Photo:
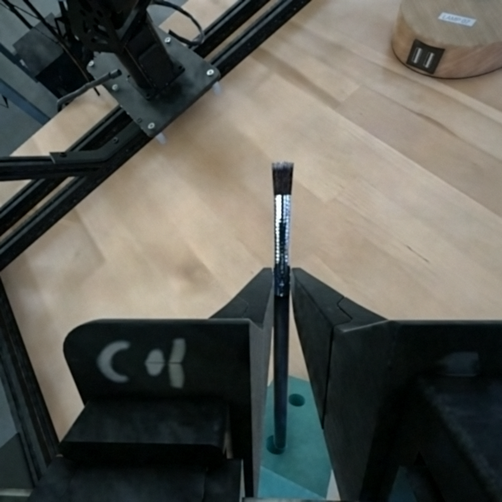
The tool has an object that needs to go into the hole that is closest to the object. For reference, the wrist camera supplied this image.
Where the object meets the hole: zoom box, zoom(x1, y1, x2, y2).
zoom(230, 390, 330, 490)
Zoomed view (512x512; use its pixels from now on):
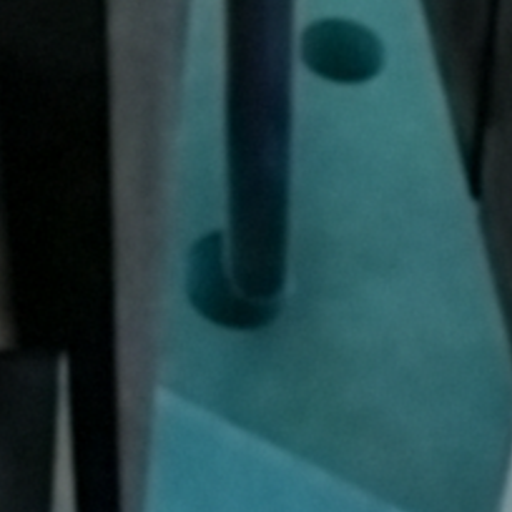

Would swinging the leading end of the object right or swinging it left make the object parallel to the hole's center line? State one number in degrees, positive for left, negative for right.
0

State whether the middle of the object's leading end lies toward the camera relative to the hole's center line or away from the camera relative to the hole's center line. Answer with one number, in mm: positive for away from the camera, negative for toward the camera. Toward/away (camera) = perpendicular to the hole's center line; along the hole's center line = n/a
-1.9

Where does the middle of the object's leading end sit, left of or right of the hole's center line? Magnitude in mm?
Right, 2.1 mm

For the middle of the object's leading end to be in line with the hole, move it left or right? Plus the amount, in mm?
Left, 2.1 mm

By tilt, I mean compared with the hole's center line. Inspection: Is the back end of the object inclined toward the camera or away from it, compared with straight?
The back end is inclined 4° toward the camera.

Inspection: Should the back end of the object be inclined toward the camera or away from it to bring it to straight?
The back end should be inclined 4° away from the camera.
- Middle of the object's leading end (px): [257, 279]
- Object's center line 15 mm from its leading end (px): [258, 154]
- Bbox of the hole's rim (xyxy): [180, 228, 292, 330]
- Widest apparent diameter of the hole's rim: 114 px
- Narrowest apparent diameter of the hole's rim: 99 px
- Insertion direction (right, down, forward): [0.01, 0.99, 0.15]
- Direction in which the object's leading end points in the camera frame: [0.02, 0.98, 0.22]
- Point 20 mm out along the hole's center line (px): [238, 102]
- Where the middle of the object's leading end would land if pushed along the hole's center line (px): [257, 296]
